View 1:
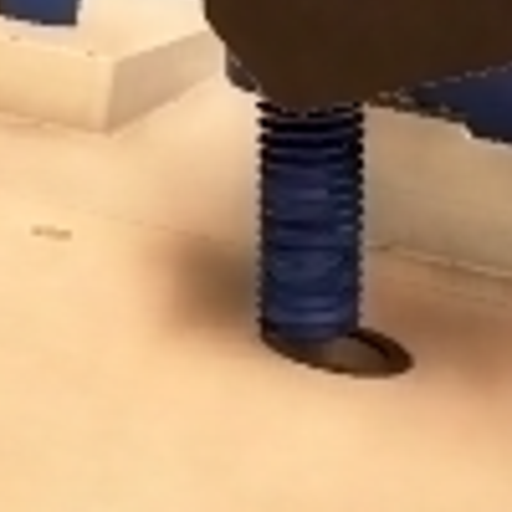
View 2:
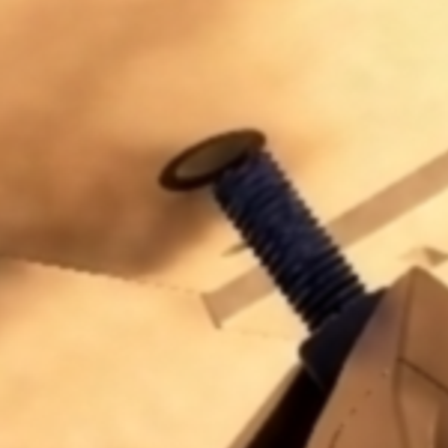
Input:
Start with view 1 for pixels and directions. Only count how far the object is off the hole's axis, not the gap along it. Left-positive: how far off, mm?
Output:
2.4 mm

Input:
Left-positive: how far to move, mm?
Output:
-2.4 mm

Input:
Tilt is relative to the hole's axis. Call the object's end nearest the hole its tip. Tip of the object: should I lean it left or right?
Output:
Left.

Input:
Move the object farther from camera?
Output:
Yes

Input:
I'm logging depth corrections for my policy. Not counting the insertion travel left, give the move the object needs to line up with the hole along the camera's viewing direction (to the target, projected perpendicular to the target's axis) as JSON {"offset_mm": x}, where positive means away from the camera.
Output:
{"offset_mm": 1.3}

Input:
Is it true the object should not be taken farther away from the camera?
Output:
No

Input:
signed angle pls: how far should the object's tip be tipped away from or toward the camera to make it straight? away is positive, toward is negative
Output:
-7°
